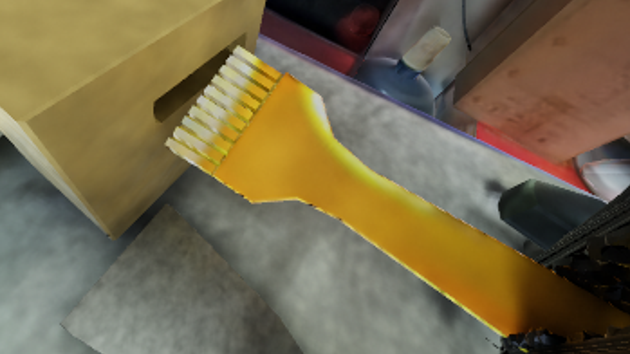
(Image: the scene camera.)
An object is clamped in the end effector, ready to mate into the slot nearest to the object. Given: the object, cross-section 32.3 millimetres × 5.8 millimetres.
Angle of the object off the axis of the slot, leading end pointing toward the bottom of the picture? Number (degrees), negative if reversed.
2

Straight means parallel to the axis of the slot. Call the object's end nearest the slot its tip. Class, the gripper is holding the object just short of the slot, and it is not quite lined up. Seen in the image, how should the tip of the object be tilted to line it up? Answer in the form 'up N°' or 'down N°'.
up 2°

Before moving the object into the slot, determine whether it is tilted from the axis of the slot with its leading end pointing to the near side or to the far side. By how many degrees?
Far side, 3°

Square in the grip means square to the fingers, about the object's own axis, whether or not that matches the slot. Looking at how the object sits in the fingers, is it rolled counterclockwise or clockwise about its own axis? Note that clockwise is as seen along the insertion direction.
Counterclockwise

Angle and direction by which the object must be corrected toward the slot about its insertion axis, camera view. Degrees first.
26° clockwise

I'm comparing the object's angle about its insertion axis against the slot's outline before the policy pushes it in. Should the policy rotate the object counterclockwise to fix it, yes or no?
No.
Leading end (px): [205, 96]
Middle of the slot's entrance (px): [205, 75]
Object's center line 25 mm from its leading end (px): [286, 148]
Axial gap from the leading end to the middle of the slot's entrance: 3.8 mm
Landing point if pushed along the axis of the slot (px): [194, 89]
